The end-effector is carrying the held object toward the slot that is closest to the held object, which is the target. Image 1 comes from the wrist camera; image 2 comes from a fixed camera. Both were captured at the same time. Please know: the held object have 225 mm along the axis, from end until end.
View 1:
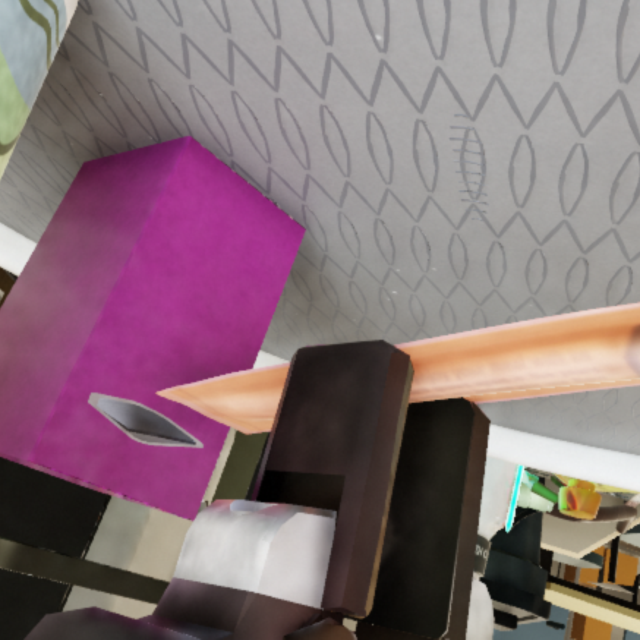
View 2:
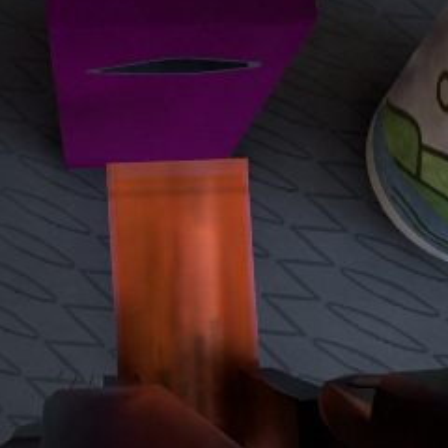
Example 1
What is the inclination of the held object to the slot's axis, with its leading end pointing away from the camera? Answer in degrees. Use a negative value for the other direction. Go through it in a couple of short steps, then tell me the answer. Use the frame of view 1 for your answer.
If it were straight, the held object would be seen about 38° from end-on
It's seen about 41° from end-on
Its back end leans 41 - 38 = 3° away from the camera, so its leading end points toward the camera
Answer: -3

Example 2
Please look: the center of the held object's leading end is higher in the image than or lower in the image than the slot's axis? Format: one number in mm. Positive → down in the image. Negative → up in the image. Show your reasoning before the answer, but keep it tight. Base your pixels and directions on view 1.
Leading end at (202, 413), slot at (148, 426)
Gap along the axis ≈ 16.7 mm
Pushed straight in, it lands at (157, 406)
Its miss has a component of 21.2 px up in the image
Scale that way ≈ 4.71 px/mm
Offset = 21.2 / 4.71 = 4.5 mm
Answer: -4.5
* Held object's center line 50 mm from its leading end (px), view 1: (398, 385)
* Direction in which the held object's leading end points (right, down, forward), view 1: [-0.80, 0.25, 0.55]
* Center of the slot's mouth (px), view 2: (173, 66)
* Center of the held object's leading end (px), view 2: (176, 160)
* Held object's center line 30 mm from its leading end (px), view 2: (185, 324)
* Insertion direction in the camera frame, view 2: [-0.05, -0.97, 0.26]
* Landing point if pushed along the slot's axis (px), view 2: (170, 76)
